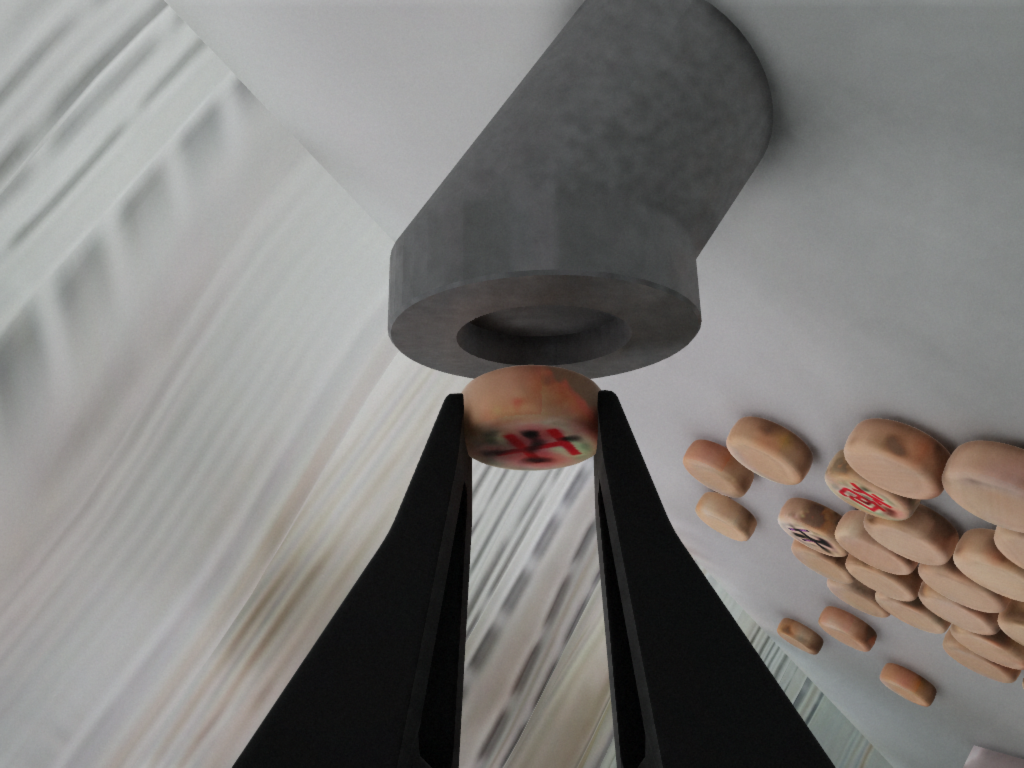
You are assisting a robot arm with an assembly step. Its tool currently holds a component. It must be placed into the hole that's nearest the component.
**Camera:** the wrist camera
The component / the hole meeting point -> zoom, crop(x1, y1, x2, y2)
crop(320, 250, 700, 630)
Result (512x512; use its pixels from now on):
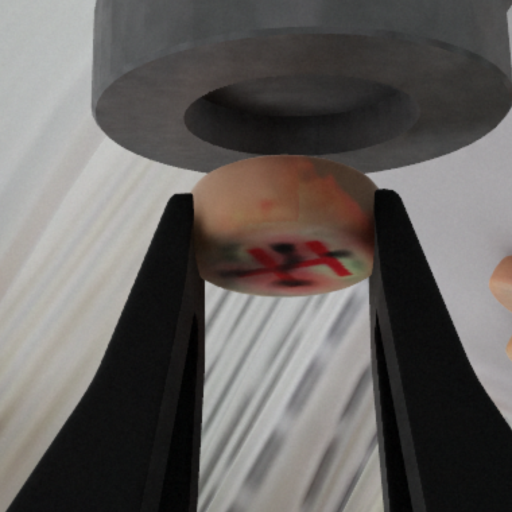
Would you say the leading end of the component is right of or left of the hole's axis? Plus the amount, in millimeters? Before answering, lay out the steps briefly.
Leading end at (284, 195), hole at (301, 119)
Gap along the axis ≈ 8.6 mm
Pushed straight in, it lands at (283, 135)
Its miss has a component of 18.7 px left
Scale that way ≈ 7.44 px/mm
Offset = 18.7 / 7.44 = 2.5 mm
Final answer: 2.5 mm left
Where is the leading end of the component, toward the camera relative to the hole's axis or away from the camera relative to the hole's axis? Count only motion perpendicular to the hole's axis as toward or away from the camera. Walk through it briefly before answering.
Leading end at (284, 195), hole at (301, 119)
Gap along the axis ≈ 8.6 mm
Pushed straight in, it lands at (283, 135)
Its miss has a component of 15.2 px away from the camera
Scale that way ≈ 2.51 px/mm
Offset = 15.2 / 2.51 = 6.1 mm
Final answer: Away
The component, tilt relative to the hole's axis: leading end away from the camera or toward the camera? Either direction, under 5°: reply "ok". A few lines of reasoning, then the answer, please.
If it were straight, the component would be seen about 74° from end-on
It's seen about 64° from end-on
Its rear end leans 74 - 64 = 10° toward the camera, so its leading end points away from the camera
Final answer: Away
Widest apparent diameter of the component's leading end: 195 px
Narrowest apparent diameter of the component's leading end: 86 px
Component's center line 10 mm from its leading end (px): (285, 264)
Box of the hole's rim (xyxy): [184, 74, 419, 156]
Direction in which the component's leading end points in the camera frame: [0.00, -0.89, 0.45]
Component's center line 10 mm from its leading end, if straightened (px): (286, 268)
